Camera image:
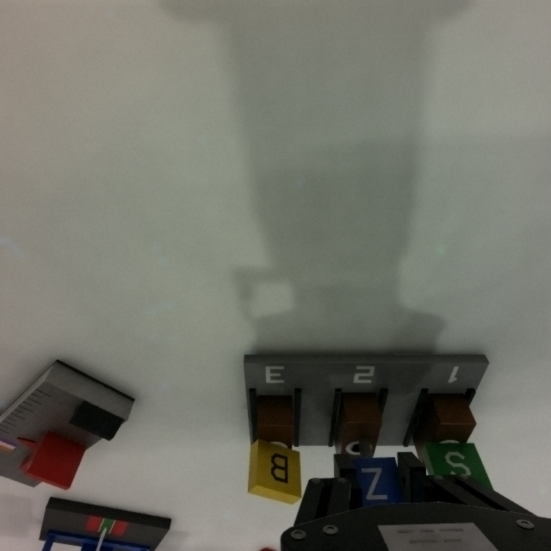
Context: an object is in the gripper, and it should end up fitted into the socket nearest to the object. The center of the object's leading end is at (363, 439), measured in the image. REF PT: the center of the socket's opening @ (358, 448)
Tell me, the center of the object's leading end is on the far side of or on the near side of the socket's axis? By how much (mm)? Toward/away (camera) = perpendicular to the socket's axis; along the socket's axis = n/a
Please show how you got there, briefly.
Leading end at (363, 439), socket at (358, 448)
Gap along the axis ≈ 0.9 mm
Pushed straight in, it lands at (363, 438)
Its miss has a component of 9.3 px to the near side
Scale that way ≈ 1.01 px/mm
Offset = 9.3 / 1.01 = 9.2 mm
Answer: Near side, 9.2 mm
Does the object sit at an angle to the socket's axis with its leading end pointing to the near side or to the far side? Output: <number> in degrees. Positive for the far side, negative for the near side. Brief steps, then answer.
Leading end at (363, 439)
20 mm back along its center line: (371, 480)
If it were straight, that would be at (370, 478)
The difference has a component of 1.7 px to the far side
At about 0.99 px/mm, that's 1.7 / 0.99 = 1.7 mm
Its tail end leans asin(1.7 / 20) = 5° that way, so its leading end points to the near side
Answer: -5
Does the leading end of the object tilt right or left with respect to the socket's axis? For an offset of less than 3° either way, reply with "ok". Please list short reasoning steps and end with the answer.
Leading end at (363, 439)
20 mm back along its center line: (371, 480)
If it were straight, that would be at (370, 478)
The difference has a component of 0.5 px right
At about 2.1 px/mm, that's 0.5 / 2.1 = 0.2 mm
Its tail end leans asin(0.2 / 20) = 1° that way, so its leading end points left
Answer: ok
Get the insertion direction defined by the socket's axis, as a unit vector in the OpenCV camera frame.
[0.01, -0.60, 0.80]
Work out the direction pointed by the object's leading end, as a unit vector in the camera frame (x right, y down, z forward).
[-0.02, -0.66, 0.75]
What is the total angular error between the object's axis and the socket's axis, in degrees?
5°
